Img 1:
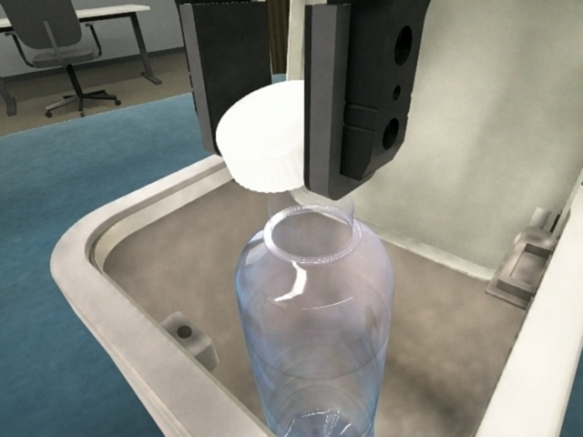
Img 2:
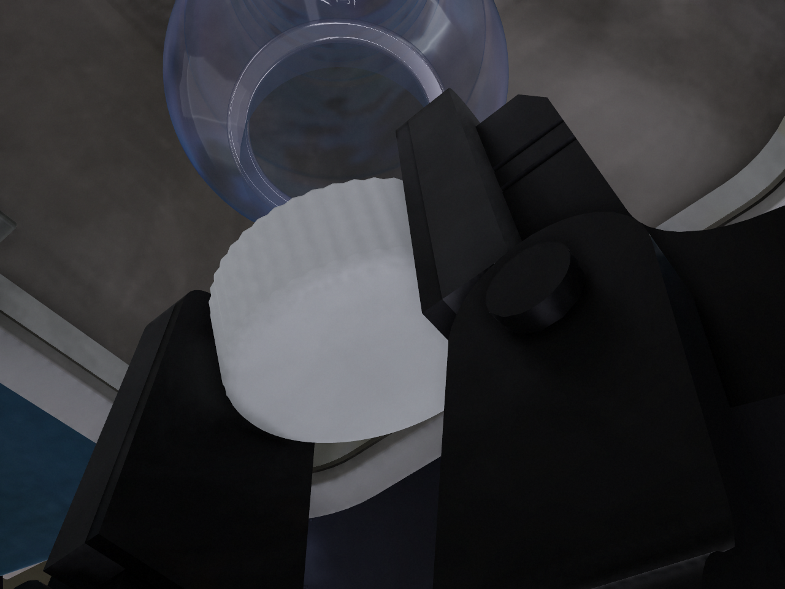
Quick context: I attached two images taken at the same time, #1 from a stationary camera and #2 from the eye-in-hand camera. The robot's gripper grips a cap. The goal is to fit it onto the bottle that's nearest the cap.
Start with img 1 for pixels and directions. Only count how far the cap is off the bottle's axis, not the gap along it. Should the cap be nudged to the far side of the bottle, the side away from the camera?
Yes
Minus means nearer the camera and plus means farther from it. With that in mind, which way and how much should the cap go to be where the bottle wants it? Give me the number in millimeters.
+1.5 mm
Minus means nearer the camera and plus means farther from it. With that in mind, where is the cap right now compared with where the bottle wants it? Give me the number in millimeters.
-1.5 mm
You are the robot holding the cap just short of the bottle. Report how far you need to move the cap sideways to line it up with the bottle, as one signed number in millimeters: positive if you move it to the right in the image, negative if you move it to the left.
+5.8 mm
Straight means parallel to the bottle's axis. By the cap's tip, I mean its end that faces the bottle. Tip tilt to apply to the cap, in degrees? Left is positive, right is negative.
+11°
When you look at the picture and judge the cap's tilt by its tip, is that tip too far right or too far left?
The tip is too far right.
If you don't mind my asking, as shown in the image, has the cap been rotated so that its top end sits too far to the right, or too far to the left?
Its top end sits 11° too far to the left.
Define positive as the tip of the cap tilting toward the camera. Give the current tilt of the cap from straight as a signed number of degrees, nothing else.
-13
